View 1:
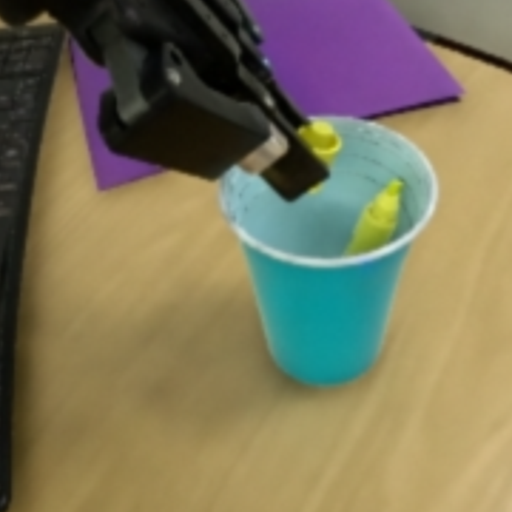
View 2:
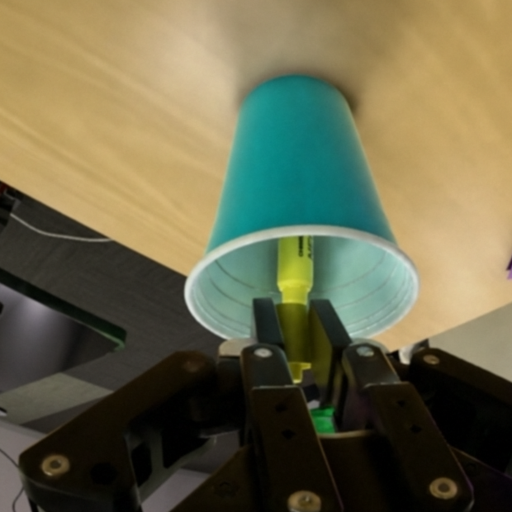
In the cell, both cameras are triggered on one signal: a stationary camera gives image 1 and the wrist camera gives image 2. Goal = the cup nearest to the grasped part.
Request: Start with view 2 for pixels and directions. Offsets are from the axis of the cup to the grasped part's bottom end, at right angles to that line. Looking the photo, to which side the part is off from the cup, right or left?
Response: Left
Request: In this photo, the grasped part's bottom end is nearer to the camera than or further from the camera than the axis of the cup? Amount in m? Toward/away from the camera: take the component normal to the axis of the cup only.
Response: 0.0117 m nearer
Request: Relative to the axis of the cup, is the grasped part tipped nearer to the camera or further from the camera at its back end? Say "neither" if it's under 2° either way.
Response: Further
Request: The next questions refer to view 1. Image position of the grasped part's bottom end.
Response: (306, 181)
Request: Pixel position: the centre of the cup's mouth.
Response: (327, 180)
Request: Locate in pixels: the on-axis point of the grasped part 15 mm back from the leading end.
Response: (314, 152)
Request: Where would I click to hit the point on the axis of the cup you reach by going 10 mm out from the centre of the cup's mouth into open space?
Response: (328, 162)
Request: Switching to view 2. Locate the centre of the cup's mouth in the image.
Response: (303, 305)
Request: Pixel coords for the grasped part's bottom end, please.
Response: (288, 307)
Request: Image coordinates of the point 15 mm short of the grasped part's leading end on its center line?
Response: (288, 347)
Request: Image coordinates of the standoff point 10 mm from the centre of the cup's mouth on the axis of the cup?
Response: (304, 327)
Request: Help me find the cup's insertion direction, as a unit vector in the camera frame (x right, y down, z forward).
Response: [0.07, -0.78, 0.63]
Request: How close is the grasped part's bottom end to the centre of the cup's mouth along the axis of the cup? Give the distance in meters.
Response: 0.0074 m
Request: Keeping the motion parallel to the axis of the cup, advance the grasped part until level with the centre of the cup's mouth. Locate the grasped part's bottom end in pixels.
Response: (287, 290)
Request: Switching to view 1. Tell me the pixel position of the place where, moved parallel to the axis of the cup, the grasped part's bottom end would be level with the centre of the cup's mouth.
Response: (305, 194)
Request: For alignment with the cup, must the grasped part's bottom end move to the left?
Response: No
